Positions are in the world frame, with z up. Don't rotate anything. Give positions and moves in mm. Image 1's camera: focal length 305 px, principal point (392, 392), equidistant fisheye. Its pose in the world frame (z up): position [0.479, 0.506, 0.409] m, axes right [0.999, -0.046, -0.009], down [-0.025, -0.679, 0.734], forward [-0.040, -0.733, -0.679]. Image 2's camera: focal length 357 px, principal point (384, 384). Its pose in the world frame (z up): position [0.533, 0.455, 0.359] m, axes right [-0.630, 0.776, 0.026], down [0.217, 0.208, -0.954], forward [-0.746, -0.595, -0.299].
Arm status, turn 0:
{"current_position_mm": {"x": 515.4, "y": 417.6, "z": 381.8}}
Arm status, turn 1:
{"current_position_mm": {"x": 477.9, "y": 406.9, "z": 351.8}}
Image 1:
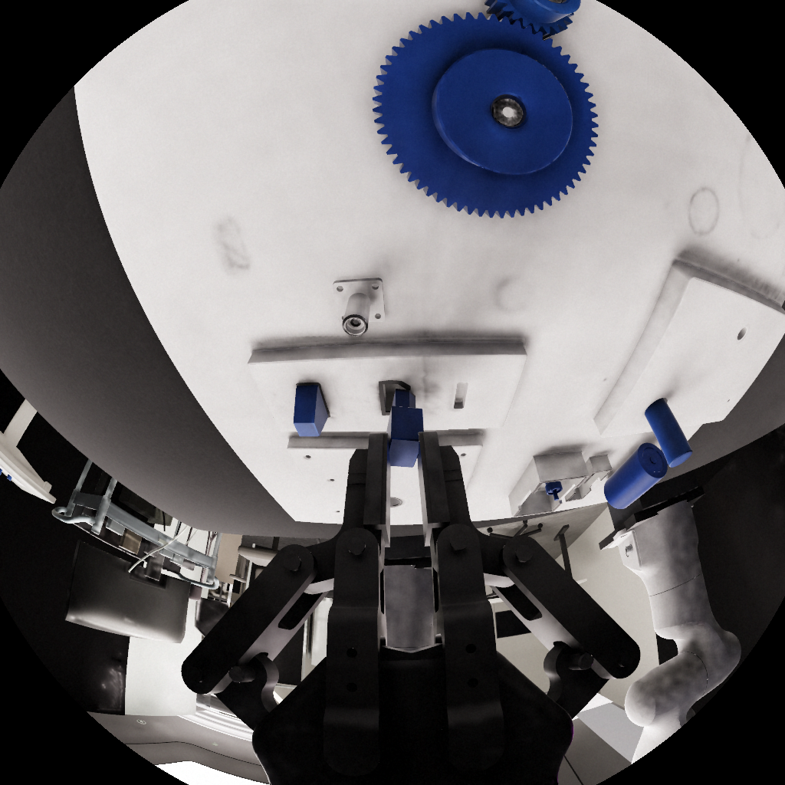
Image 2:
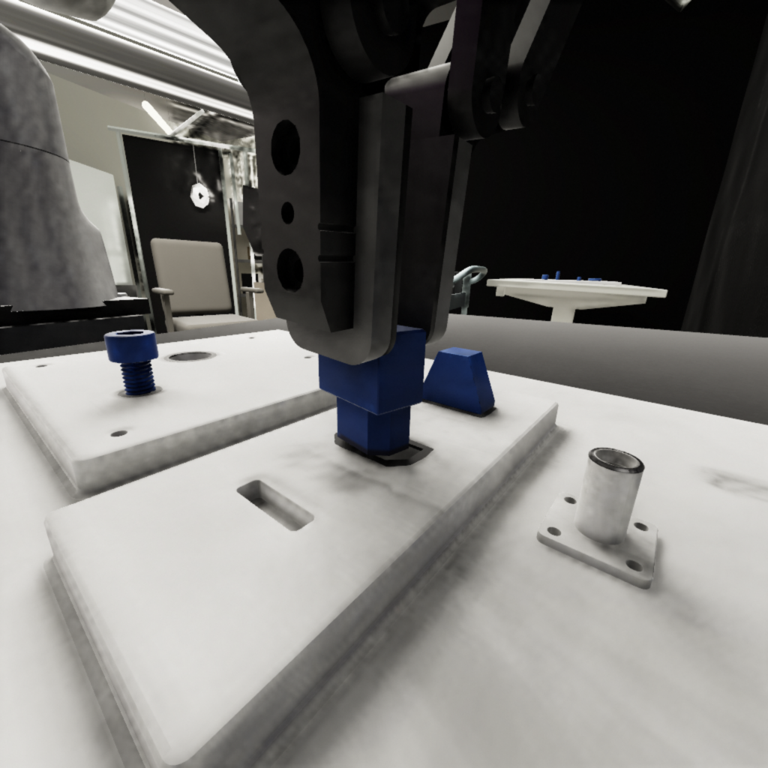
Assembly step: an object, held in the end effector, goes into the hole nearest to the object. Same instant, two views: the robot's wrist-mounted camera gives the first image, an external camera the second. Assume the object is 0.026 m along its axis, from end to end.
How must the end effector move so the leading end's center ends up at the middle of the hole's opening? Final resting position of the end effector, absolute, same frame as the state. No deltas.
{"x": 474.6, "y": 407.5, "z": 349.7}
